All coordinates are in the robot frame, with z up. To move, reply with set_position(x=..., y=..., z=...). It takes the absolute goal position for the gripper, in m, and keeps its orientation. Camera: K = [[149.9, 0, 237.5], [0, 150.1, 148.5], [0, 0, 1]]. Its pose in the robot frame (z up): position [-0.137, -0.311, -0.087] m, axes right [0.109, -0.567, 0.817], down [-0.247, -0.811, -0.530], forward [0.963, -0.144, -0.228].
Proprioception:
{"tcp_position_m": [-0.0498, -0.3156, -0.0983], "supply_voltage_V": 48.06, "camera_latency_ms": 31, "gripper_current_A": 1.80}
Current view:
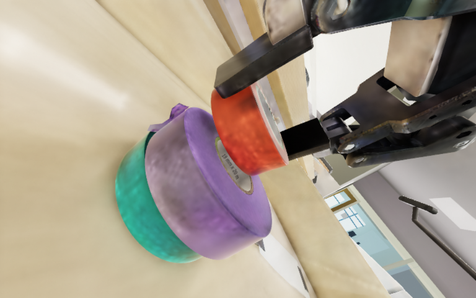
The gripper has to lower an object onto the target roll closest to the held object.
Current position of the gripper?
[-0.0498, -0.3156, -0.0983]
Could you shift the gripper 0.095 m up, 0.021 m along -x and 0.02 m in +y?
set_position(x=-0.0708, y=-0.2956, z=-0.0033)
